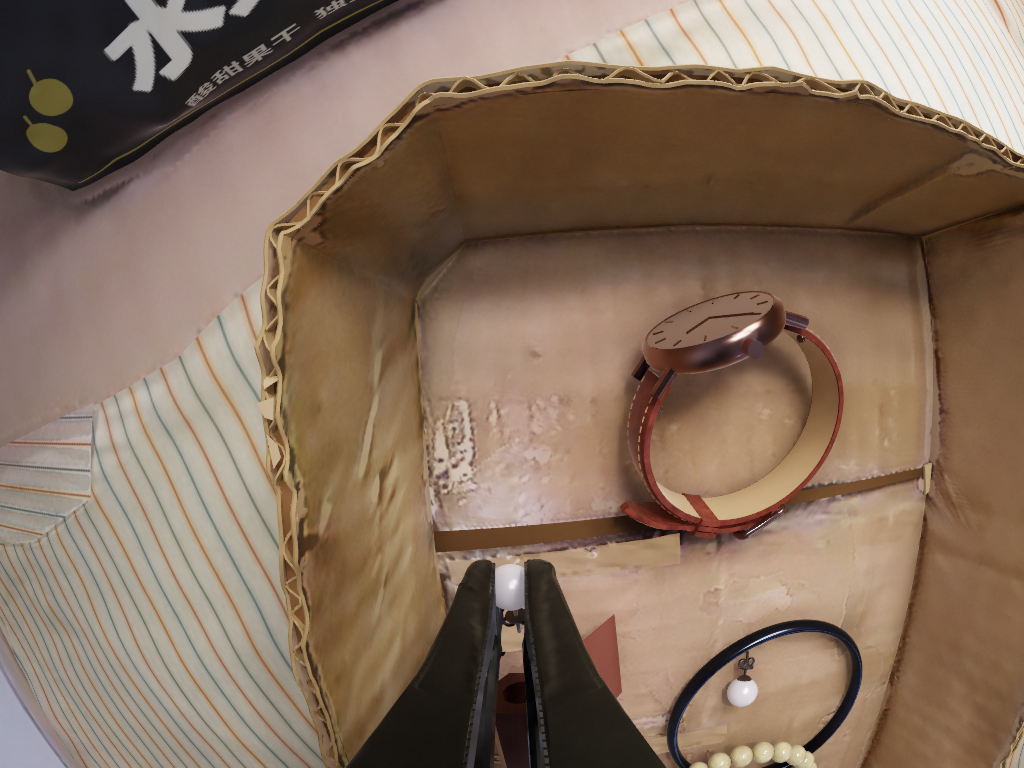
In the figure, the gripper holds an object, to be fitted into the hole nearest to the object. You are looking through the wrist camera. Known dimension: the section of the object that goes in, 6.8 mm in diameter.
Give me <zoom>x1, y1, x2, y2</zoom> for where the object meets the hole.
<zoom>400, 490, 650, 740</zoom>
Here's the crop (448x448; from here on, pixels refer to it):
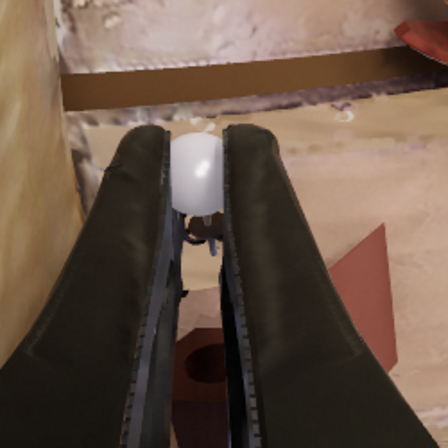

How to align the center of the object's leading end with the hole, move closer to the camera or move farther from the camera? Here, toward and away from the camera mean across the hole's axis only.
closer

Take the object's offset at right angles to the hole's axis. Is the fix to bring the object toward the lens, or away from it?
Toward the lens, 1.6 mm.

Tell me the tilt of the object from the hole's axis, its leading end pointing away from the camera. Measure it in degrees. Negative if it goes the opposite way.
14.8

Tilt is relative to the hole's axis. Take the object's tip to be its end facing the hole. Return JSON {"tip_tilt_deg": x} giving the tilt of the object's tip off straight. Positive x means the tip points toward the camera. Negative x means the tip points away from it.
{"tip_tilt_deg": -14.8}

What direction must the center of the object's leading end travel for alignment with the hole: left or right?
left

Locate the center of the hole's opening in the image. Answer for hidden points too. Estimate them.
[215, 362]

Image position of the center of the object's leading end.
[214, 255]

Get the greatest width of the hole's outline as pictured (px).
66 px

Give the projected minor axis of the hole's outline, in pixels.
39 px

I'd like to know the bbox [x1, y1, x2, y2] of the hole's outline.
[183, 343, 248, 383]

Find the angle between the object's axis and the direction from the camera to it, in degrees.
43.7°

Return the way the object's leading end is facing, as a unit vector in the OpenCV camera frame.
[0.14, 0.94, 0.32]

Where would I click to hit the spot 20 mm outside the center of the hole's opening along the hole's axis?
[189, 233]

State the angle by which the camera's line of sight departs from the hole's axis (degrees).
51.8°

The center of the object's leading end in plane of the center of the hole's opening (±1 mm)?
no

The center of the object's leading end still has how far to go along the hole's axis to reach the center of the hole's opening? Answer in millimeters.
15.4 mm

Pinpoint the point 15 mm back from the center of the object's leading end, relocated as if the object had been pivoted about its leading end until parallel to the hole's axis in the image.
[194, 146]

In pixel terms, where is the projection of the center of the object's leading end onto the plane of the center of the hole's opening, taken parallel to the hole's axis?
[233, 352]
